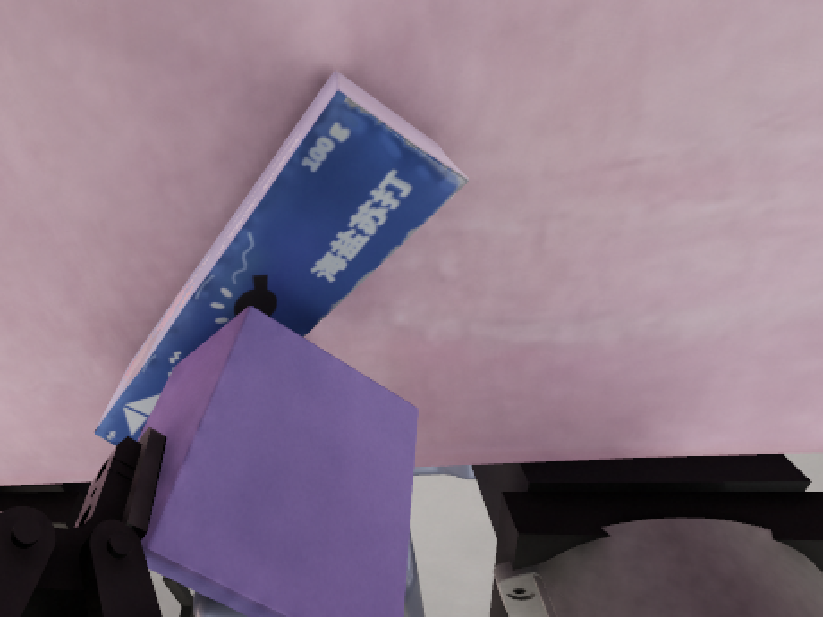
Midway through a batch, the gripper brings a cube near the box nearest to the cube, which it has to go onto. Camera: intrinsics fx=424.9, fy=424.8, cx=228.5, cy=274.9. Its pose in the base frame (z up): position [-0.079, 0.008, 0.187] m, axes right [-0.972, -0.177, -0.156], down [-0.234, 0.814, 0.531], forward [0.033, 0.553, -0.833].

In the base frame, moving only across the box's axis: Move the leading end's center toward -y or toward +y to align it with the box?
+y
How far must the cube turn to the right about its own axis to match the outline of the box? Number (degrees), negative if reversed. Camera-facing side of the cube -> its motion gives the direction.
-1
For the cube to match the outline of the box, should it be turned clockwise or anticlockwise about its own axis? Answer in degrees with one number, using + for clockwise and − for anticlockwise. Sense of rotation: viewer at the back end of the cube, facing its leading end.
-1
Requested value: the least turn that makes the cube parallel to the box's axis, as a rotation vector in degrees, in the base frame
[18, -8, 0]
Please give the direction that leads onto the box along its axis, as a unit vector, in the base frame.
[0.00, 0.00, -1.00]
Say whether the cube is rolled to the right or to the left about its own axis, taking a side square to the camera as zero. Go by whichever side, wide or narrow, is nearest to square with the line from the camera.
Right
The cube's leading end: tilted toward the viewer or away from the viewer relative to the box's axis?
Toward
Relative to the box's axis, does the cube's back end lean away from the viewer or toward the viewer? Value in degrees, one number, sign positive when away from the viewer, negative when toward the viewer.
17
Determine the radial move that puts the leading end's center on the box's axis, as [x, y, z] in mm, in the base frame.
[24.4, 2.8, 0.0]
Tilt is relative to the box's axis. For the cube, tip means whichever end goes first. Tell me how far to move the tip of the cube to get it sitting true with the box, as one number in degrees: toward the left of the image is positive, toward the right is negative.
10°
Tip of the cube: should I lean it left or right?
Left.
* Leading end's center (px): (281,383)
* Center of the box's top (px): (225,346)
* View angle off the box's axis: 43°
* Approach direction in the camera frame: [0.16, -0.53, 0.83]
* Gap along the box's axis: 16 mm
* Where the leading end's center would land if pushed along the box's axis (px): (283,355)
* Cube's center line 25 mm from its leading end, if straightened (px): (277,438)
